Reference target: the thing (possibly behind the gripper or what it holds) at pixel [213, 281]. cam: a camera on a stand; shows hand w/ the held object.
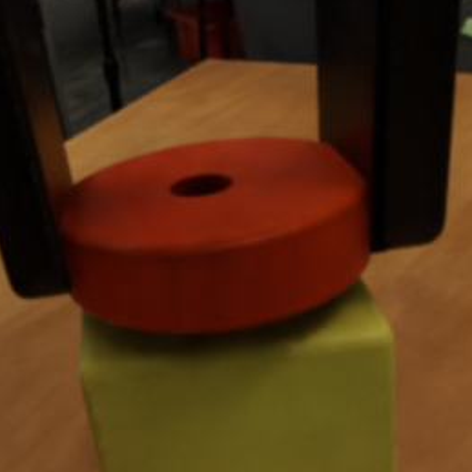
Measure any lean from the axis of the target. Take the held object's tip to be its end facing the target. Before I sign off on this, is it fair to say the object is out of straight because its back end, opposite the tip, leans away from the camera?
Yes
